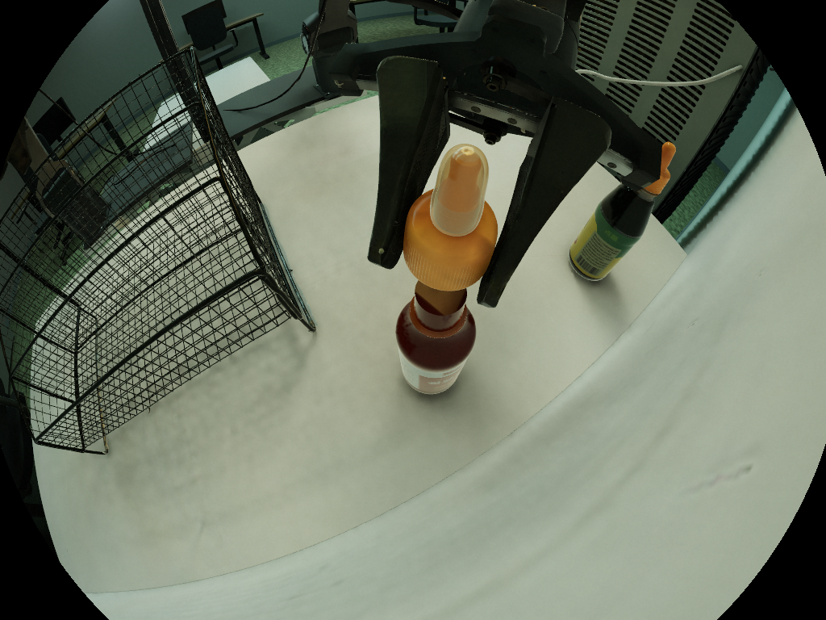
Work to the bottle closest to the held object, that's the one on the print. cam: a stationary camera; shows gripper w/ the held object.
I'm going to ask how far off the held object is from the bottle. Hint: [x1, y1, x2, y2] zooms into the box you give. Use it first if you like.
[300, 80, 600, 380]
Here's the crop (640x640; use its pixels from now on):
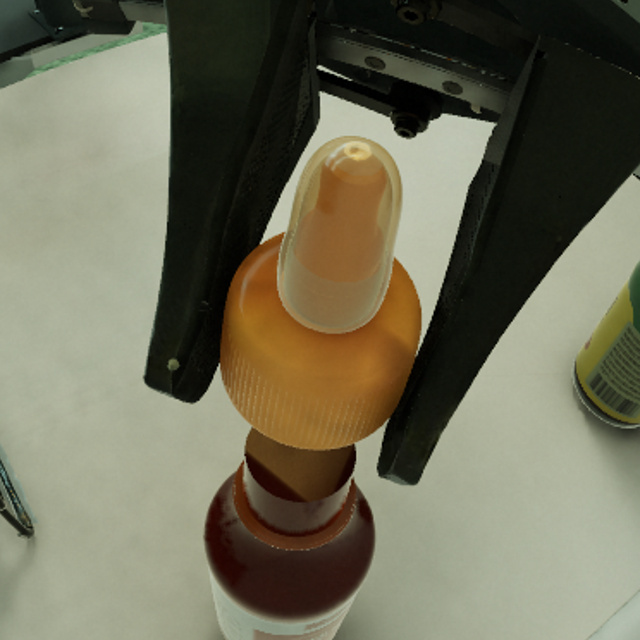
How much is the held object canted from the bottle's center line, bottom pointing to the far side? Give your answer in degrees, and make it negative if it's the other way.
+9.2
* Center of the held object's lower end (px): (313,363)
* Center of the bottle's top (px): (301,451)
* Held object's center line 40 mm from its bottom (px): (347,215)
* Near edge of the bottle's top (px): (293,502)
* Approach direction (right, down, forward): [0.01, 0.42, 0.91]
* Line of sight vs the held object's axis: 27.8°
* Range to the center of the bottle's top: 14.0 cm
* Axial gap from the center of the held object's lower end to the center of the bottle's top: 32.5 mm
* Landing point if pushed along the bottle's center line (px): (300,451)
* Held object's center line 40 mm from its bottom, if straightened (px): (337,179)
